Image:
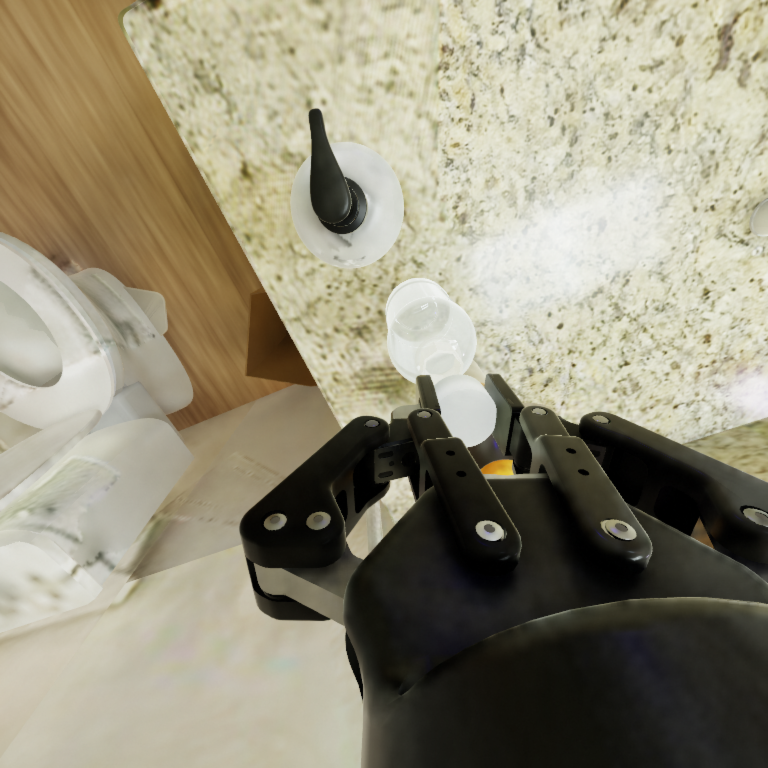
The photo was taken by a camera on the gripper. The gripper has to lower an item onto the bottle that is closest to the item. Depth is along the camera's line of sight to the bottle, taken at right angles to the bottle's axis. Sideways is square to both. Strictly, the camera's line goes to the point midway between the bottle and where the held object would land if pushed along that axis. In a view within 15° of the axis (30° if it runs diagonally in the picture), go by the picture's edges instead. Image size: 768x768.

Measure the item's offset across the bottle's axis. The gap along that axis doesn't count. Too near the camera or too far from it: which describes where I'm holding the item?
Too far from it.
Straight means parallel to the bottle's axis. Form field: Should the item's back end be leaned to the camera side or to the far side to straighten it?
The back end should be leaned 4° to the far side.
